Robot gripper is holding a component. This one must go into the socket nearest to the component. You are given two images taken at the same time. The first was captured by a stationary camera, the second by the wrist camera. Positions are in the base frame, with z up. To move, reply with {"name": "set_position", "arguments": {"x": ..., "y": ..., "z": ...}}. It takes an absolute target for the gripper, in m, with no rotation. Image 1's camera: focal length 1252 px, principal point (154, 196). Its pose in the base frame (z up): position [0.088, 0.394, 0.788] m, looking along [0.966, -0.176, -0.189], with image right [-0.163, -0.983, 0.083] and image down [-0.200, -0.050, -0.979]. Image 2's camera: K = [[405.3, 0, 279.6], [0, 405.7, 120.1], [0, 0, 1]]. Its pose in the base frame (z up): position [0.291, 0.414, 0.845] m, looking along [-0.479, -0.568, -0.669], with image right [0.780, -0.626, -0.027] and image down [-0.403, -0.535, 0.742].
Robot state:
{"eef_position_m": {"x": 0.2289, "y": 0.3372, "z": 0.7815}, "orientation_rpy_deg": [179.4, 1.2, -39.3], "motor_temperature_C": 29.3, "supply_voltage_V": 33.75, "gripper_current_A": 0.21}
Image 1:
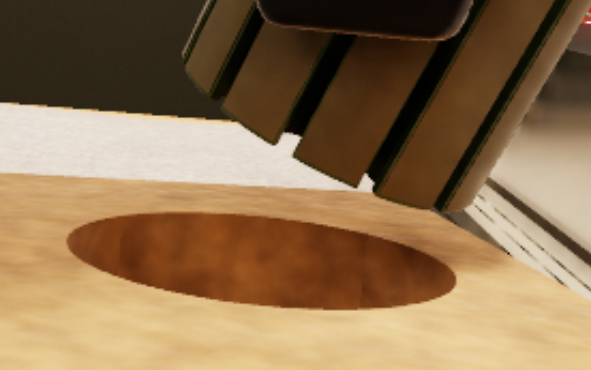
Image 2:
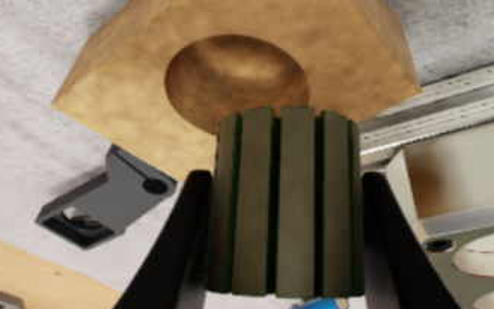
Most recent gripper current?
0.21 A

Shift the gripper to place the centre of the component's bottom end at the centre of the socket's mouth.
{"name": "set_position", "arguments": {"x": 0.2168, "y": 0.3474, "z": 0.7675}}

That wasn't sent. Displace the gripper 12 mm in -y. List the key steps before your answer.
Now at {"x": 0.2289, "y": 0.3372, "z": 0.7815}
Move by {"x": 0.0000, "y": -0.0120, "z": 0.0000}
x: 0.2289 + 0.0000 = 0.2289
y: 0.3372 - 0.0120 = 0.3252
z: 0.7815 + 0.0000 = 0.7815
Final answer: {"name": "set_position", "arguments": {"x": 0.2289, "y": 0.3252, "z": 0.7815}}
